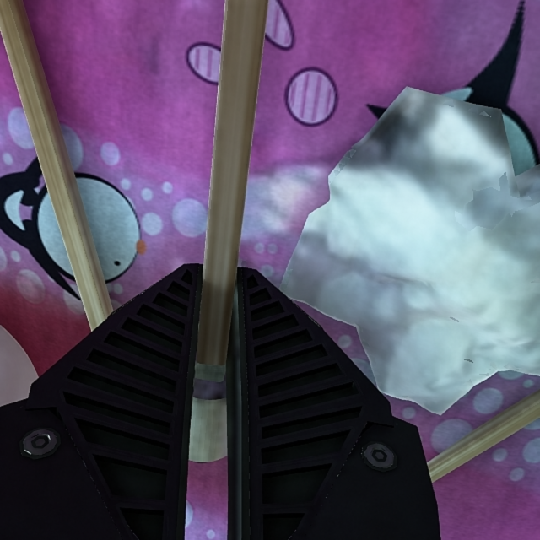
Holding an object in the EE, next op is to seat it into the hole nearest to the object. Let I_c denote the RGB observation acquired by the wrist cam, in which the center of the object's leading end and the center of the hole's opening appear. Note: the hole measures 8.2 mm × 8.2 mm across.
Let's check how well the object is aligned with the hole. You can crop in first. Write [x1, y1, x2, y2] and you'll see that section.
[140, 270, 270, 400]
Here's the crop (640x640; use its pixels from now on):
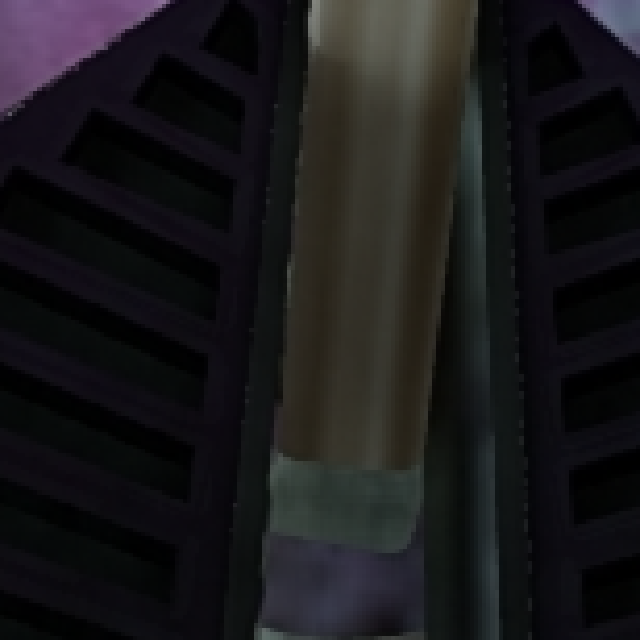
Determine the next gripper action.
Twist the object 6° clockwise, as seen from its tail end. Then slide it straight in.
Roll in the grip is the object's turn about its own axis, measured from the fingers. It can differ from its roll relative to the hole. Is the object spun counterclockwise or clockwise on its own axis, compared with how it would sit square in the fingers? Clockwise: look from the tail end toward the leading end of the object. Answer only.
Clockwise
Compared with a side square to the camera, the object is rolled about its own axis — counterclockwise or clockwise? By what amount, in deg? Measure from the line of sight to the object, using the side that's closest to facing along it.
2° clockwise
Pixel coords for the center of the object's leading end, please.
[350, 446]
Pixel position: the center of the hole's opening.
[339, 481]
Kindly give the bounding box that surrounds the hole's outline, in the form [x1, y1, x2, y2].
[237, 410, 436, 556]
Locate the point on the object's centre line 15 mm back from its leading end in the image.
[374, 206]
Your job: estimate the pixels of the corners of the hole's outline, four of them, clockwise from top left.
[274, 410], [436, 439], [407, 556], [237, 526]
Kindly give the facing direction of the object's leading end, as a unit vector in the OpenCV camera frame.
[-0.13, 0.81, 0.57]
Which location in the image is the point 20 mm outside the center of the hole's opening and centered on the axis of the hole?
[372, 159]
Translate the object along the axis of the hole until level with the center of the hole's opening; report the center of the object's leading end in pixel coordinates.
[346, 481]
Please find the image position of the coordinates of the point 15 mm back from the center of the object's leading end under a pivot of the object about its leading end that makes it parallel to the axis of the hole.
[376, 205]
